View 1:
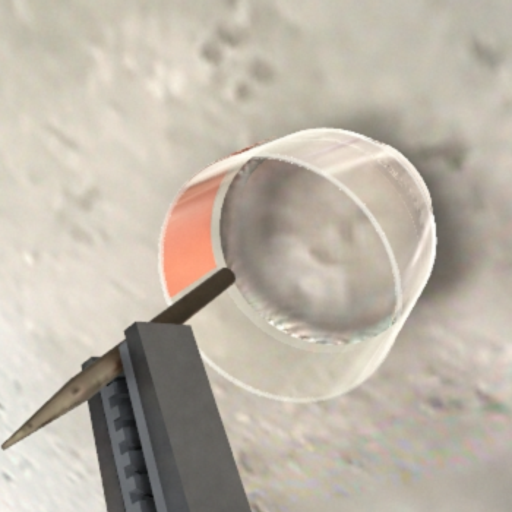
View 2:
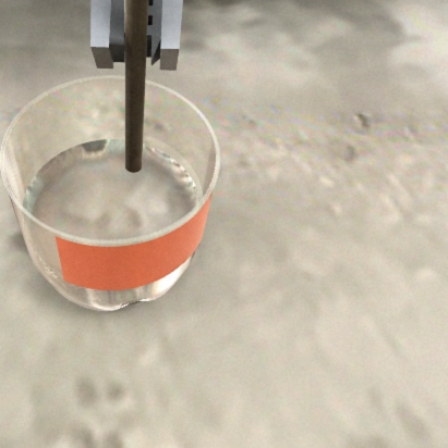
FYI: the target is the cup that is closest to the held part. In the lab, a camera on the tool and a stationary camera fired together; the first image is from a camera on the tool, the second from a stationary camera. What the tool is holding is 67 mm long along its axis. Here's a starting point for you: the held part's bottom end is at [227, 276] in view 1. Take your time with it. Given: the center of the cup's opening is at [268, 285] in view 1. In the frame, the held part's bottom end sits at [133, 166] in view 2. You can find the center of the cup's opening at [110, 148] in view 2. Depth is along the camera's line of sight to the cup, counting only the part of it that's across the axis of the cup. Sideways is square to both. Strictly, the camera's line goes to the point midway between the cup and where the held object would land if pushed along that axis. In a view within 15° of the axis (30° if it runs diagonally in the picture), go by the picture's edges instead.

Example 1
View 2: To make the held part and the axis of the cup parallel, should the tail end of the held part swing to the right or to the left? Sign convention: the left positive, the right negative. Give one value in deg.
0
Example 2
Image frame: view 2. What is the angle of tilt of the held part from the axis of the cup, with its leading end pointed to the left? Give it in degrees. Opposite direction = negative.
0
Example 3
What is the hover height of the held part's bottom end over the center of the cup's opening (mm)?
2 mm
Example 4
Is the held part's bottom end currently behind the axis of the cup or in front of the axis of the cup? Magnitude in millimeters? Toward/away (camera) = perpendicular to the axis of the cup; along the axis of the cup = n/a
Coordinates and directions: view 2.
in front, 8 mm
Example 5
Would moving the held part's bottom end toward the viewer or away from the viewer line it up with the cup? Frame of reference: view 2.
away
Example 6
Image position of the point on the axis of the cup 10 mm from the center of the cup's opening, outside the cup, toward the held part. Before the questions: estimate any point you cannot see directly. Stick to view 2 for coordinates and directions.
[110, 122]
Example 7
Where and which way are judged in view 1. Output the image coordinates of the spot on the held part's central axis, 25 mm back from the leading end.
[166, 322]
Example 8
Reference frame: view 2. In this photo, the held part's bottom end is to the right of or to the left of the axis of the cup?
right
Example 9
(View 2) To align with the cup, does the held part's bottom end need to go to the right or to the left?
left
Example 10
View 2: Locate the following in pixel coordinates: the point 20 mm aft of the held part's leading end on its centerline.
[134, 111]
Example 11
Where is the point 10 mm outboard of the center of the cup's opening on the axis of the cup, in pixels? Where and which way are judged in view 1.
[248, 303]
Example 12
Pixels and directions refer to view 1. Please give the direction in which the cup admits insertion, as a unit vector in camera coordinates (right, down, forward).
[0.45, -0.34, 0.83]
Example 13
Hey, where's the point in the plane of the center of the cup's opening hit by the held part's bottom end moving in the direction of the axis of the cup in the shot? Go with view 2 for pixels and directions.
[133, 170]
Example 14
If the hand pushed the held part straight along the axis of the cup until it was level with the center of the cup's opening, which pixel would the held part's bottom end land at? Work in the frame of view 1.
[230, 273]
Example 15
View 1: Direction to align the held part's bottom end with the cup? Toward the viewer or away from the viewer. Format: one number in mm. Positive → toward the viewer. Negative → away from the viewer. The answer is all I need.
6
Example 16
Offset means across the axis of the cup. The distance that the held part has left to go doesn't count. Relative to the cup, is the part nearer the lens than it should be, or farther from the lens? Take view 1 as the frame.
Farther
